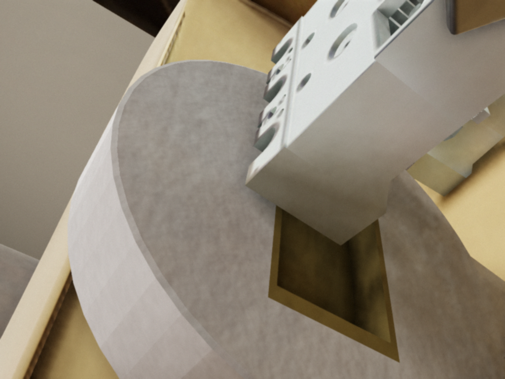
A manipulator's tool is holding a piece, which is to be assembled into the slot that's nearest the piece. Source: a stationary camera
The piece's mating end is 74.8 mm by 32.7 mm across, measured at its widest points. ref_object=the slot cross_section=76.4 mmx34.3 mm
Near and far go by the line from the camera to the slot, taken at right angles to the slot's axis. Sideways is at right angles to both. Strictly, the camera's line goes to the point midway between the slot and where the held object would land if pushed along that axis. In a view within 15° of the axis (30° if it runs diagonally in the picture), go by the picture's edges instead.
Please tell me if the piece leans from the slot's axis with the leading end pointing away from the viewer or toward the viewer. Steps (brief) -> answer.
Leading end at (302, 134)
50 mm back along its center line: (424, 16)
If it were straight, that would be at (412, 3)
The difference has a component of 1.4 px toward the viewer
At about 0.67 px/mm, that's 1.4 / 0.67 = 2.1 mm
Its tail end leans asin(2.1 / 50) = 2° that way, so its leading end points away from the viewer
Answer: away
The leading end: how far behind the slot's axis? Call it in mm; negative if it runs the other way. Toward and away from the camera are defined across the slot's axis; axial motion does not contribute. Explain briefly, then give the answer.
Leading end at (302, 134), slot at (331, 212)
Gap along the axis ≈ 5.3 mm
Pushed straight in, it lands at (292, 146)
Its miss has a component of 23.3 px away from the viewer
Scale that way ≈ 1.54 px/mm
Offset = 23.3 / 1.54 = 15.1 mm
Answer: 15.1
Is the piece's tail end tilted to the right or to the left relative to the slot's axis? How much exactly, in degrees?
5° right
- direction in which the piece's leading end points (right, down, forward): [-0.58, 0.55, 0.59]
